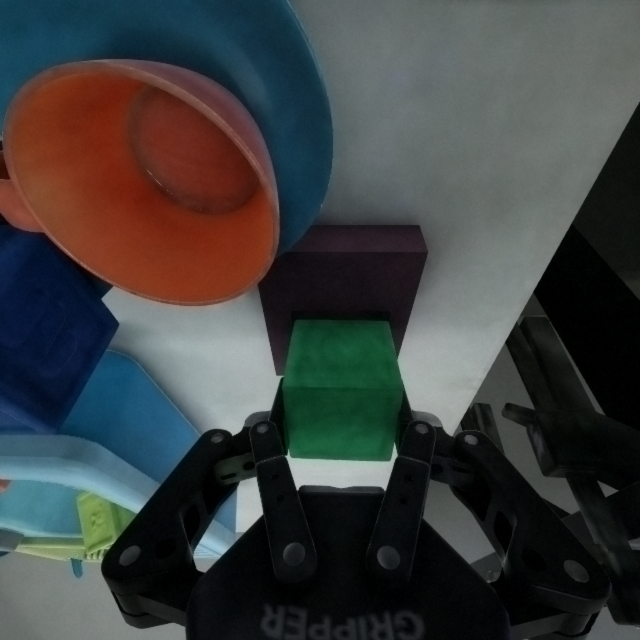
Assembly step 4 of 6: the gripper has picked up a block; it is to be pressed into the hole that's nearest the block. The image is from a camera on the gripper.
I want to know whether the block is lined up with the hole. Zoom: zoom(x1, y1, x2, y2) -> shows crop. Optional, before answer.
zoom(250, 290, 450, 490)
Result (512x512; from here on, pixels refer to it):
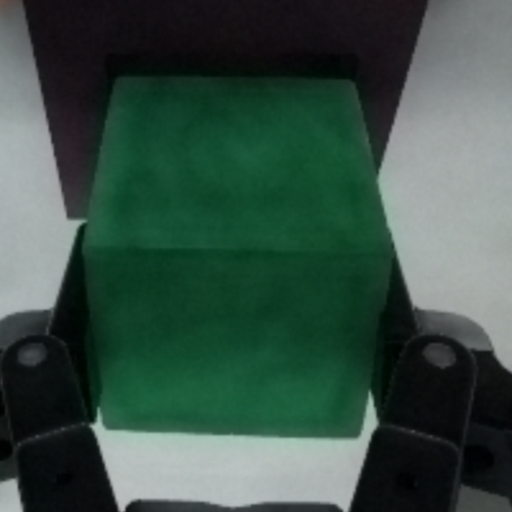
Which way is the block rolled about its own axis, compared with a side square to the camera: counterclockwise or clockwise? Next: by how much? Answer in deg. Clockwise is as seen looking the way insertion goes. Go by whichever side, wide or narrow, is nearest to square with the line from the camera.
Clockwise, 1°
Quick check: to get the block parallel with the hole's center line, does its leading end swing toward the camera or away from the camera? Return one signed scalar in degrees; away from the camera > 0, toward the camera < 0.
-15
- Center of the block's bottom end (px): (231, 168)
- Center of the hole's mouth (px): (227, 133)
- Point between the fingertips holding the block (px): (231, 246)
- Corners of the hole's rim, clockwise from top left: (103, 52), (361, 54), (329, 199), (120, 197)
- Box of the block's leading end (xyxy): [114, 71, 355, 252]
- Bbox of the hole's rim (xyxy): [103, 52, 361, 199]
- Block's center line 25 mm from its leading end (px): (231, 242)
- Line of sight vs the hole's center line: 52°
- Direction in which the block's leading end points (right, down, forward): [0.05, -0.55, 0.83]
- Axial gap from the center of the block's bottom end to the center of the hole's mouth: 10 mm
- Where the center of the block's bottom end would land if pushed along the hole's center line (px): (230, 134)
